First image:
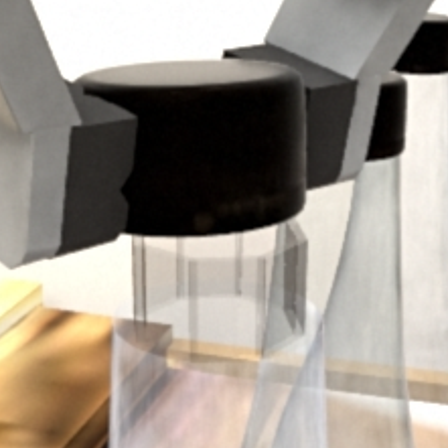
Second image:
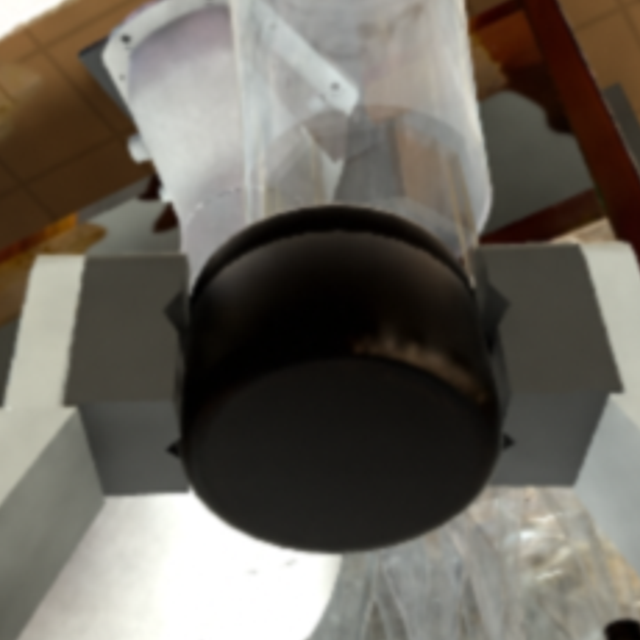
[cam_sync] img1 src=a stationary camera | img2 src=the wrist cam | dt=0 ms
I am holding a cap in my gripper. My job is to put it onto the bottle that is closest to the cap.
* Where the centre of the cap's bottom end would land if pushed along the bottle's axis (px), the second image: [329, 283]
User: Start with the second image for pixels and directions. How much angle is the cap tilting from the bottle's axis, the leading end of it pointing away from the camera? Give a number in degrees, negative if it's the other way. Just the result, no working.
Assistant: +3
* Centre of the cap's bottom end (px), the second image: [331, 316]
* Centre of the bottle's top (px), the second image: [375, 281]
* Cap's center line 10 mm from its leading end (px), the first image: [188, 130]
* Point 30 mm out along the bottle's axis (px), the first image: [219, 8]
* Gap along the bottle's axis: 4.6 mm
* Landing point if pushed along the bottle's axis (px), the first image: [190, 240]
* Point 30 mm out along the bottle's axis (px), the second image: [404, 544]
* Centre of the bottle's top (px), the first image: [217, 231]
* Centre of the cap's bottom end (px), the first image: [190, 206]
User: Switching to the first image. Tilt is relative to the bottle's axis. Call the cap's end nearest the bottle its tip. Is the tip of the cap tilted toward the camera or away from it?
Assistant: toward
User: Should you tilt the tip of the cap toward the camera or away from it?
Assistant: away
